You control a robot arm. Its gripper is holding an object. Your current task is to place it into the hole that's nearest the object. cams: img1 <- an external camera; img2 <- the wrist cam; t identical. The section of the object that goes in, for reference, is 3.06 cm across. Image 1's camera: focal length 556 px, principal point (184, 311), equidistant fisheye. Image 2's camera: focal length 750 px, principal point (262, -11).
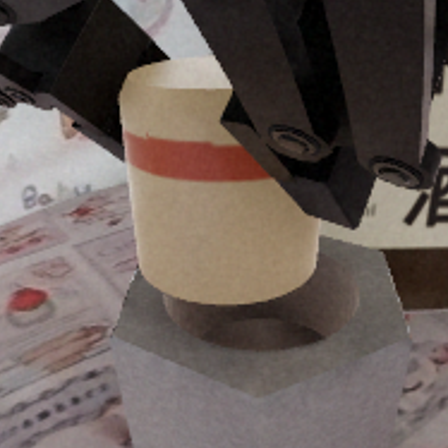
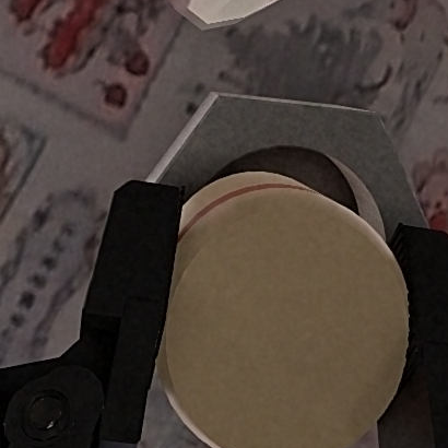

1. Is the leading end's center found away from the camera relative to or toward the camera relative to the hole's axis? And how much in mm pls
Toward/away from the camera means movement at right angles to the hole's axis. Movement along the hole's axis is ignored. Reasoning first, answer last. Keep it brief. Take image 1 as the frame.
Image 1: leading end at (227, 254), hole at (261, 288)
Image 2: leading end at (255, 270), hole at (285, 250)
Let g be the gap along the axis, d the offset away from image 1's camera, and s the offset to the right in image 1
s ≈ -5.6 mm
In image 1 it looks 5.8 mm out along the axis: 0.84 g + 0.54 d + 0.02 s = 5.8
In image 2 it looks 0.1 mm out along the axis: 0.25 g - 0.97 d + 0.07 s = 0.1
Solving: g = 6.3 mm, d = 1.1 mm
So: 1.1 mm away

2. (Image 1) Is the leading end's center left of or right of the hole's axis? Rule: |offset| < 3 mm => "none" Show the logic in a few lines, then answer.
Leading end at (227, 254), hole at (261, 288)
Gap along the axis ≈ 6.3 mm
Pushed straight in, it lands at (229, 286)
Its miss has a component of 32.3 px left
Scale that way ≈ 5.77 px/mm
Offset = 32.3 / 5.77 = 5.6 mm
So: Left

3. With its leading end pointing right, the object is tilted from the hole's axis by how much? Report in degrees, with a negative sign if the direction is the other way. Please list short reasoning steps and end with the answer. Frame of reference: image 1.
Leading end at (227, 254)
20 mm back along its center line: (224, 140)
If it were straight, that would be at (220, 140)
The difference has a component of 3.9 px right
At about 6.59 px/mm, that's 3.9 / 6.59 = 0.6 mm
Its back end leans asin(0.6 / 20) = 2° that way, so its leading end points left
So: -2
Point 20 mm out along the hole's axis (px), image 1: (259, 180)
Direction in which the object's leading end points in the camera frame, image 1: [0.06, 0.82, 0.57]
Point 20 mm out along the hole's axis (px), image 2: (304, 283)
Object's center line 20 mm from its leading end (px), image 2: (273, 307)
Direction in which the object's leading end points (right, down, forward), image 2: [-0.13, 0.13, 0.98]
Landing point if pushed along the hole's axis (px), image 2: (251, 260)

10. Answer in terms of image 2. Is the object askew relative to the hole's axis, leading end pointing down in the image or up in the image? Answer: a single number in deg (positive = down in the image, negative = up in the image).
+1
